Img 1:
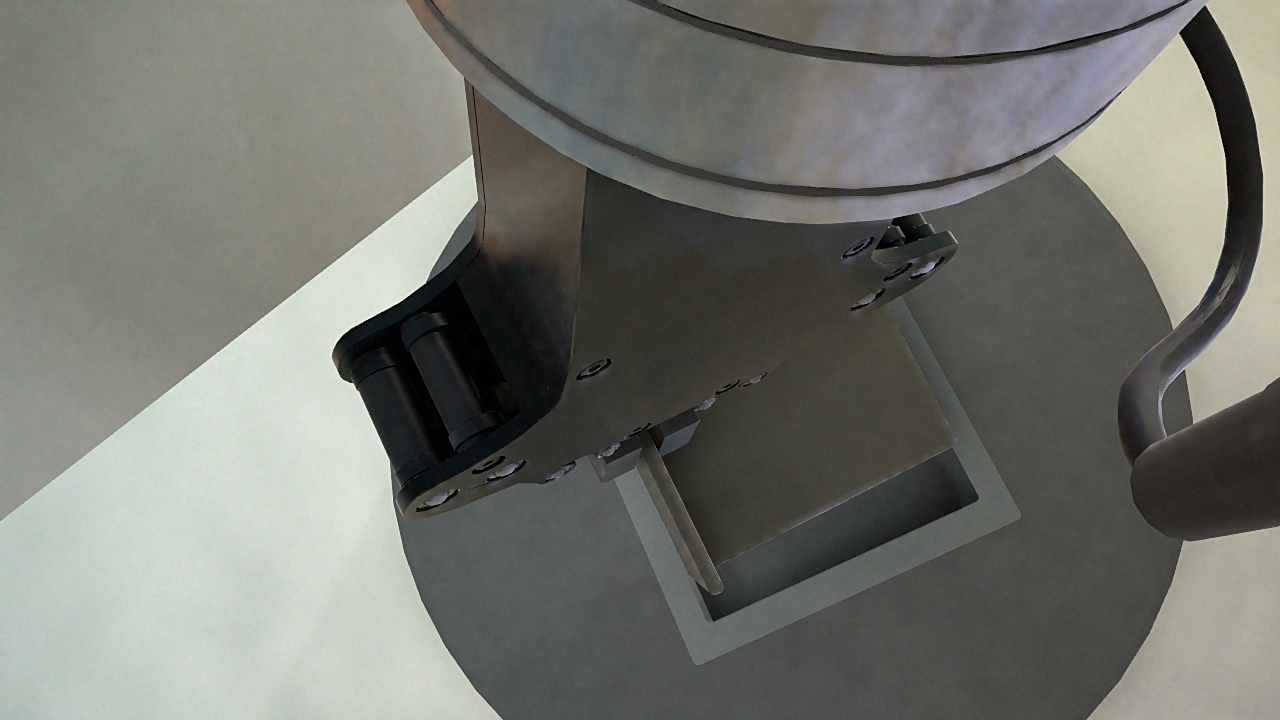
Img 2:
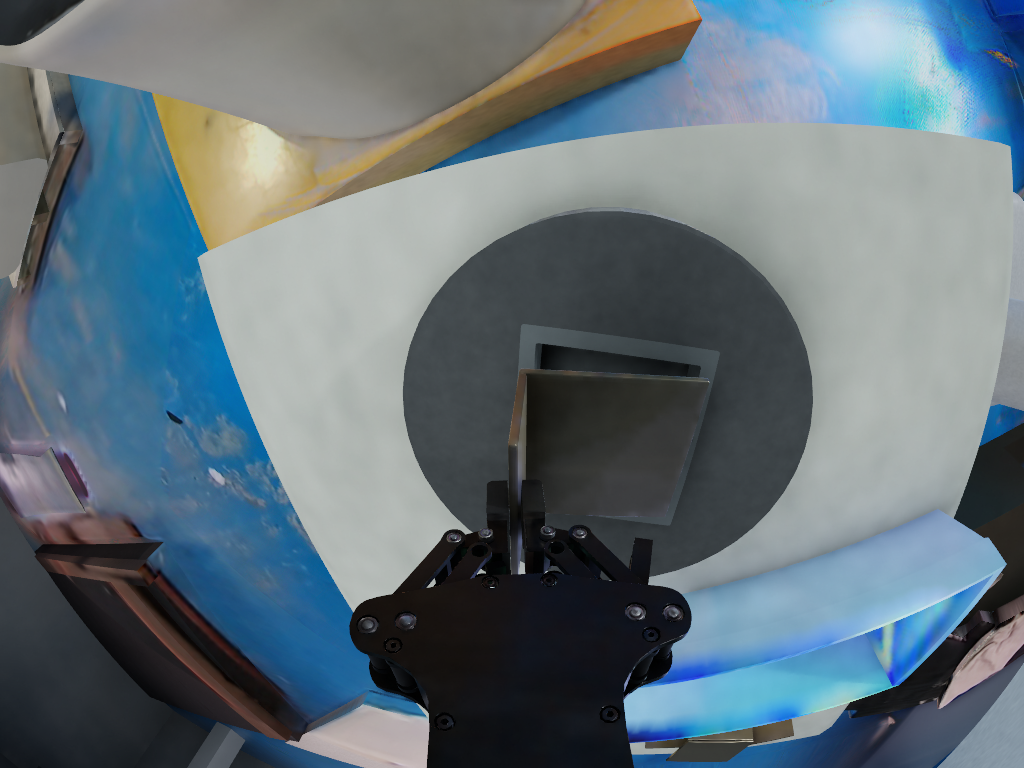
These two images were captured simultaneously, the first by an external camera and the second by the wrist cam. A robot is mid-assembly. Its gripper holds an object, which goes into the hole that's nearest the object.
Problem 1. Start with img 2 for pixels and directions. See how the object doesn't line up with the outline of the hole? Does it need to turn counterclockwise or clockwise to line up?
clockwise
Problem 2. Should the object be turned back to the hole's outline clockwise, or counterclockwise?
clockwise
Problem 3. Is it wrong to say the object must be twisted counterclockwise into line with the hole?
Yes
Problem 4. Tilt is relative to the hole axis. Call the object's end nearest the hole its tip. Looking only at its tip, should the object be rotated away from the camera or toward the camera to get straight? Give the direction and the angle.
Away from the camera, 12°
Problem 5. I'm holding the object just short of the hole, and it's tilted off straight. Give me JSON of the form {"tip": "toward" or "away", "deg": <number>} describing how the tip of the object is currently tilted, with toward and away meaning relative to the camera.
{"tip": "toward", "deg": 12}
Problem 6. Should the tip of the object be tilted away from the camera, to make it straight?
Yes
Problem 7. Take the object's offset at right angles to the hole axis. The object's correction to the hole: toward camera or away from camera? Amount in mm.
Away from camera, 9.2 mm.
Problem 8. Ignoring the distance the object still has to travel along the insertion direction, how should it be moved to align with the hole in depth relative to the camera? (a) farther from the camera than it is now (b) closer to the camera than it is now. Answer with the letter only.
a
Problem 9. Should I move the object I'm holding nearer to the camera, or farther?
I should move it farther.
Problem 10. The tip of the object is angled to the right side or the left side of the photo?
It is angled to the left side.
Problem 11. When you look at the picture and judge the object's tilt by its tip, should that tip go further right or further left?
The tip should go further right.
